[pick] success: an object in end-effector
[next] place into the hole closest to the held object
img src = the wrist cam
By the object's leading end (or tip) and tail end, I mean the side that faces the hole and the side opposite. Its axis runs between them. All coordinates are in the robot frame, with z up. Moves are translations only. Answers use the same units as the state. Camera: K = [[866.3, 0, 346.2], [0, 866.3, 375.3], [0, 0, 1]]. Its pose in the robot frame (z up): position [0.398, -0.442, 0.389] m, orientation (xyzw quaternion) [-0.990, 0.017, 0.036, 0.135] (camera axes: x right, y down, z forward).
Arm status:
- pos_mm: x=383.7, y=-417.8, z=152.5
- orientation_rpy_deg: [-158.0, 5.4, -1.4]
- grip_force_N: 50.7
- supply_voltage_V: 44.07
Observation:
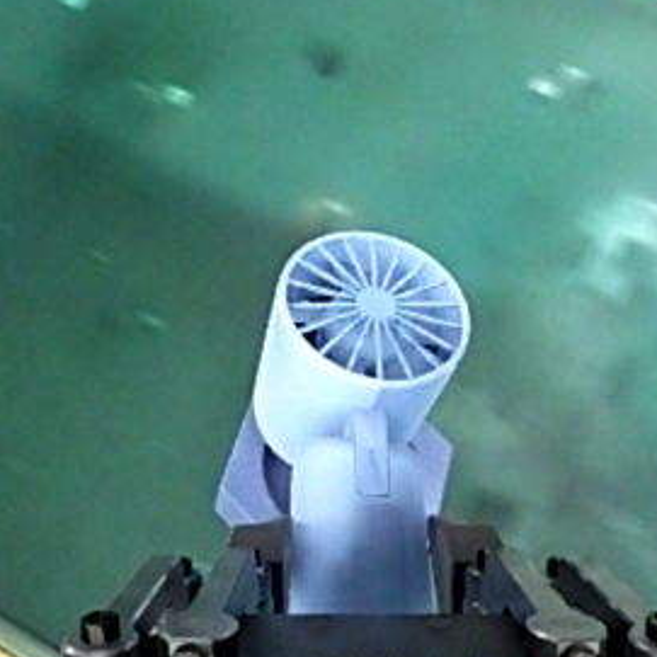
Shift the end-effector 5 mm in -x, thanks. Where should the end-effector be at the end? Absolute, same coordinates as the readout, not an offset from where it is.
x=378.7, y=-417.8, z=152.5
